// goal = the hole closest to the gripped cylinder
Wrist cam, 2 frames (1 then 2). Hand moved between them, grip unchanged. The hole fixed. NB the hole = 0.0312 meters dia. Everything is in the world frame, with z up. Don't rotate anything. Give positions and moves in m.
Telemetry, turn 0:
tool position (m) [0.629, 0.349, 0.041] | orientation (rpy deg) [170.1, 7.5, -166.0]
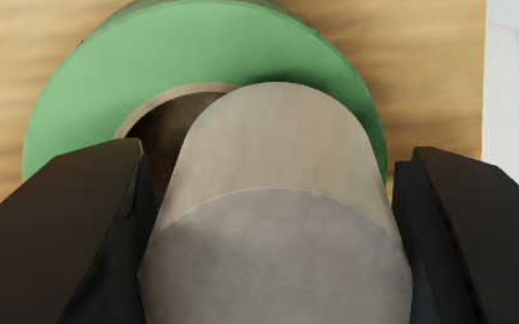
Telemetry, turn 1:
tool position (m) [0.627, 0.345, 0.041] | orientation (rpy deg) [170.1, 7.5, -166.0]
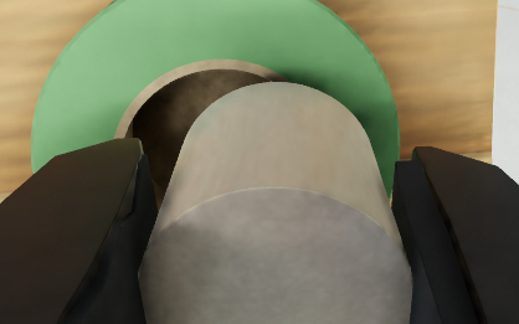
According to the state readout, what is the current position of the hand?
[0.627, 0.345, 0.041]
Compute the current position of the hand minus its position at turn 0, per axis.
[-0.002, -0.004, 0.000]
